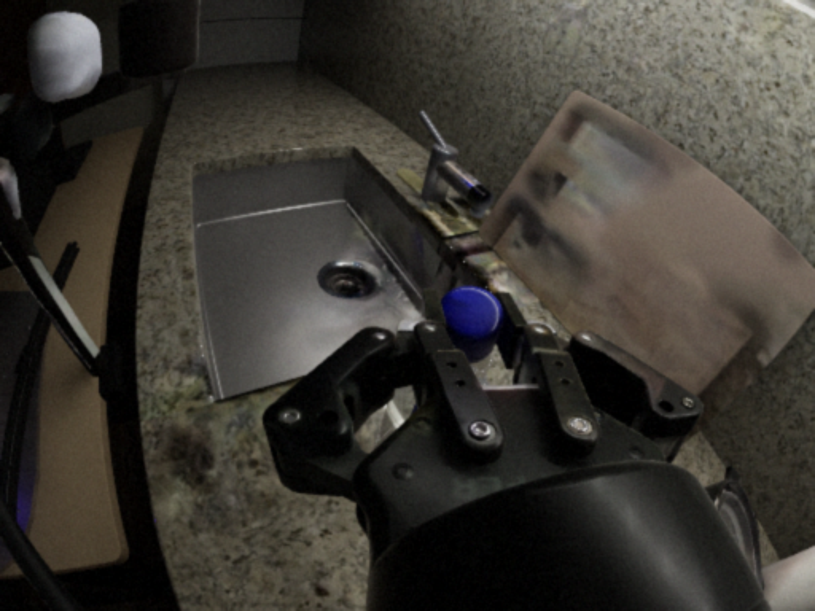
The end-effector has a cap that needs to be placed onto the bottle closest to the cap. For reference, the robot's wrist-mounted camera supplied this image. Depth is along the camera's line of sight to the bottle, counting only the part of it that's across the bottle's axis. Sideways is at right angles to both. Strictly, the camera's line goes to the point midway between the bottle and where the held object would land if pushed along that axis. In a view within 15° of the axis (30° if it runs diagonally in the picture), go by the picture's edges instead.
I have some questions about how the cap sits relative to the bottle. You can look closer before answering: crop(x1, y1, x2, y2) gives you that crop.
crop(370, 240, 530, 400)
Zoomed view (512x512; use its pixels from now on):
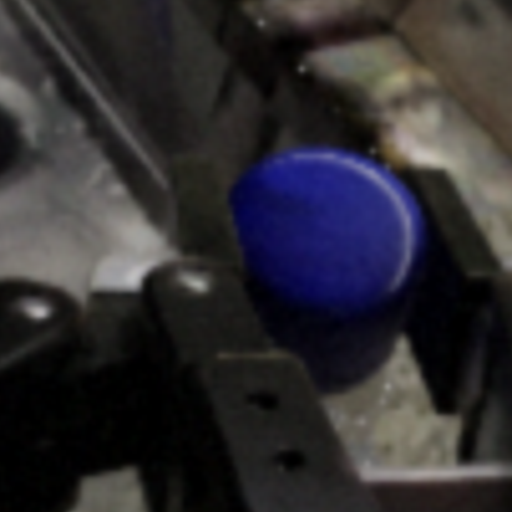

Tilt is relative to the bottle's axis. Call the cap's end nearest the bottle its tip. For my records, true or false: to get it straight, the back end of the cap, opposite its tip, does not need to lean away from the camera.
False

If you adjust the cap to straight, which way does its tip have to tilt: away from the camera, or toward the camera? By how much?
Toward the camera, 12 degrees

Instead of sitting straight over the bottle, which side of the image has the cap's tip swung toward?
Right

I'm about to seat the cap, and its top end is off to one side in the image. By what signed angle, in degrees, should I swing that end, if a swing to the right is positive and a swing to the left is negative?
6°

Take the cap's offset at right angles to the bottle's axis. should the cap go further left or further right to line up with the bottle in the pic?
further right

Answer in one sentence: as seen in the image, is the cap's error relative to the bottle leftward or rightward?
Its error is leftward.
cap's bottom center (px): (304, 310)
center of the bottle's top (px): (323, 365)
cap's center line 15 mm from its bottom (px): (318, 255)
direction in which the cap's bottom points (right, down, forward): [0.00, 0.59, 0.81]
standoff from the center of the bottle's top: 13.1 mm
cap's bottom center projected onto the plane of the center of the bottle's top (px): (280, 360)
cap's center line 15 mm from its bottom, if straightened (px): (336, 245)
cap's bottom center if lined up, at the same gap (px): (349, 315)
